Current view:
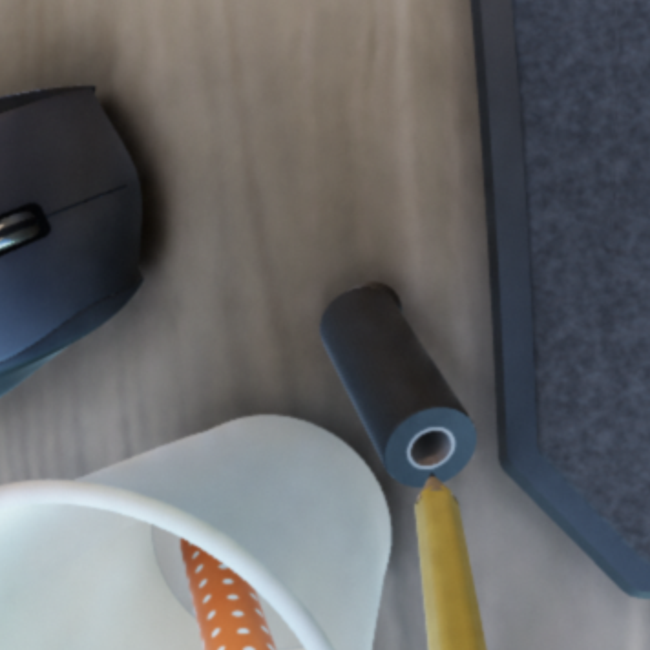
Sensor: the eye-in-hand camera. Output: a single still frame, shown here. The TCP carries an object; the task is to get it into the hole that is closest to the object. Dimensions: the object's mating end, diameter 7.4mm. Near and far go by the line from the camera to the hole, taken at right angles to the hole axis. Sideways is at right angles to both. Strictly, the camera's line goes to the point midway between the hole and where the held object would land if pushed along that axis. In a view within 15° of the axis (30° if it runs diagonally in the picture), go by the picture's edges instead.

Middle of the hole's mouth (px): (431, 448)
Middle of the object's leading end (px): (431, 473)
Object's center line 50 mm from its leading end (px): (449, 594)
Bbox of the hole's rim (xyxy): [410, 430, 451, 465]
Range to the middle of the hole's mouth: 21.3 cm
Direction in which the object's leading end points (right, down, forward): [0.05, -0.16, 0.99]
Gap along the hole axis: 0.79 cm

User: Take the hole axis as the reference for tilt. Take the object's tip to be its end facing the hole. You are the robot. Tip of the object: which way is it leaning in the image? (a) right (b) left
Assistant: a

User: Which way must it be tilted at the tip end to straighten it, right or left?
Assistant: left

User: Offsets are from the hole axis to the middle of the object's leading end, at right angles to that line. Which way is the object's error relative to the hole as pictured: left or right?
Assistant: Left

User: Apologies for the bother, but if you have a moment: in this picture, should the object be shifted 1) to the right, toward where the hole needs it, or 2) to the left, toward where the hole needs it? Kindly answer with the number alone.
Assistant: 1

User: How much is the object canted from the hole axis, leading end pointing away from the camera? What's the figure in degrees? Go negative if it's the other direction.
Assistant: 22

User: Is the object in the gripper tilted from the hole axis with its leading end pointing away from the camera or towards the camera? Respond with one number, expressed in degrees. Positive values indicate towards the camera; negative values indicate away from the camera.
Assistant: -22
